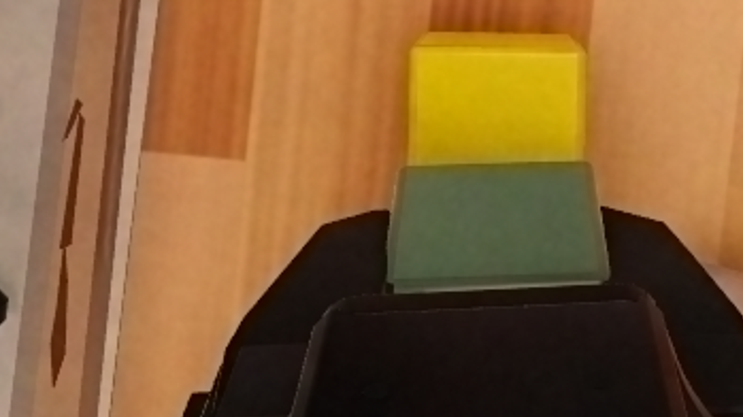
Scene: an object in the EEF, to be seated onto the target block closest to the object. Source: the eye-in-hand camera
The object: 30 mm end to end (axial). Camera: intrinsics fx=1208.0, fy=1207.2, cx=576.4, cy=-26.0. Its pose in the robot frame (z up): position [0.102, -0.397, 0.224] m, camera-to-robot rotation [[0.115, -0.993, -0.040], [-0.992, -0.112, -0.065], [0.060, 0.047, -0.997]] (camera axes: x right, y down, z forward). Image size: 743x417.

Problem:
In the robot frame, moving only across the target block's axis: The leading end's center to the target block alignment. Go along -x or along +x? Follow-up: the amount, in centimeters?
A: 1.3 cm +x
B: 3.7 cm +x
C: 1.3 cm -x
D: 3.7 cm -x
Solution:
A
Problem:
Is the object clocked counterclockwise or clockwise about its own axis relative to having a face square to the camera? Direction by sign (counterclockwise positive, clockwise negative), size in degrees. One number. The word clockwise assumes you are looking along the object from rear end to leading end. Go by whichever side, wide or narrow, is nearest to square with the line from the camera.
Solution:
0.6
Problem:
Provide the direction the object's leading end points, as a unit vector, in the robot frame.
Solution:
[0.33, 0.05, -0.94]
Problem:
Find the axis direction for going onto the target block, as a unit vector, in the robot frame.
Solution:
[0.00, 0.00, -1.00]
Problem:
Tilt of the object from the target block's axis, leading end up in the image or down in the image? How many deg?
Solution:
Up, 19.8°
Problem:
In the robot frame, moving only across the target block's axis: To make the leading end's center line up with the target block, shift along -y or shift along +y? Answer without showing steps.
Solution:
+y
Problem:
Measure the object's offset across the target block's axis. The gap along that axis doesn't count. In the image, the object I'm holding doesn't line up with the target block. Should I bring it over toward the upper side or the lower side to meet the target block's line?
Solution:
upper
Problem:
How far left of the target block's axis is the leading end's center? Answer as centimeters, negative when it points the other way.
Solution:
0.0
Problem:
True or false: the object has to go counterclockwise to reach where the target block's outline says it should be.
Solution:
False.
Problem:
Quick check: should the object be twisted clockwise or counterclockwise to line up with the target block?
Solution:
clockwise
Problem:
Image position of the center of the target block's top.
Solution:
[496, 133]
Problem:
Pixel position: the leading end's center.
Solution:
[497, 241]
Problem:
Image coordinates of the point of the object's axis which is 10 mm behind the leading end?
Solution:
[497, 283]
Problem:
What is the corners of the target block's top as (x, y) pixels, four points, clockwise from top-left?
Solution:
[408, 44], [587, 47], [583, 221], [405, 219]
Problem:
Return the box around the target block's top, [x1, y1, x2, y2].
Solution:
[405, 44, 587, 221]
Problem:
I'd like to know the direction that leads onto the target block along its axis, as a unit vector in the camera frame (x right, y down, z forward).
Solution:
[-0.06, -0.05, 1.00]
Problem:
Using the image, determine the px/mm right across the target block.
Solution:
6.2
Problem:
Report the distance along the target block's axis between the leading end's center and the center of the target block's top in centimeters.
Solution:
Can't tell exactly when looking along the axis: probably 0.5 to 2.6 cm. A side view would settle it.
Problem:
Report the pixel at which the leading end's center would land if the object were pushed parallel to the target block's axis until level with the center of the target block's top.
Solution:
[498, 211]
